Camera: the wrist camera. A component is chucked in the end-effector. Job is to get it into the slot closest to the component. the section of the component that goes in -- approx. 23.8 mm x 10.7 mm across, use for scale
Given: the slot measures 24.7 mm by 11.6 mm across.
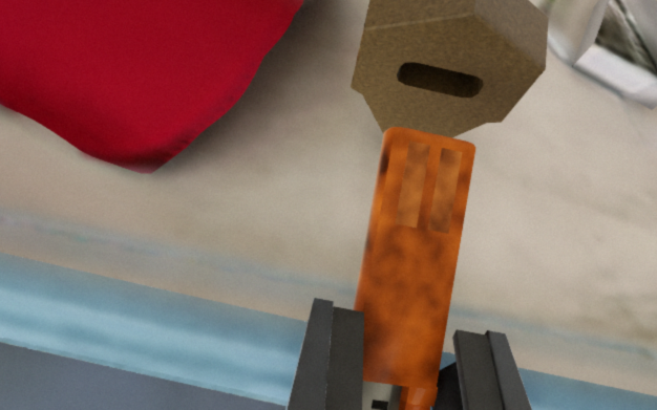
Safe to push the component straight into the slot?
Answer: Not yet. Tilt the component's tail end 18° towards the camera, pivoting on its leading end. Turn it 8° counterclockwise, as seen from its tail end. Shift the component 8.8 mm away from the camera. Then push it straight in.
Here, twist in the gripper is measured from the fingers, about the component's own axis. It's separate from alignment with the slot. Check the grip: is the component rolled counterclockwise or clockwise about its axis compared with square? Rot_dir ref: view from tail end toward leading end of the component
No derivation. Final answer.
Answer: Clockwise
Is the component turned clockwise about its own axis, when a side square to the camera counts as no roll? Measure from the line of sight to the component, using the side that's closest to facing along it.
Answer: Yes
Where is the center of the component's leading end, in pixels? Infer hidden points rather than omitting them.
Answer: (430, 137)
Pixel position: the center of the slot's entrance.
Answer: (439, 80)
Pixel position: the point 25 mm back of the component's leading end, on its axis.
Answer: (414, 232)
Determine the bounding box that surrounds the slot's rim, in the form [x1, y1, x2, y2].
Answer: [396, 62, 483, 97]
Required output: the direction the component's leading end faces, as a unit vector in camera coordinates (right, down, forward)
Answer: [0.18, -0.98, 0.06]
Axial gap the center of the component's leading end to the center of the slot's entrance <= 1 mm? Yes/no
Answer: No
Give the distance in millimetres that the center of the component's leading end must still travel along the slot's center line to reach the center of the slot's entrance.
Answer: 23.9 mm
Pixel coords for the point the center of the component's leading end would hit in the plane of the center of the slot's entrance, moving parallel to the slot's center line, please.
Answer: (441, 61)
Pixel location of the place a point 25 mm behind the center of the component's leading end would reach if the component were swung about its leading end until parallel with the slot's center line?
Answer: (417, 227)
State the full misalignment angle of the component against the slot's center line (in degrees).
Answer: 18
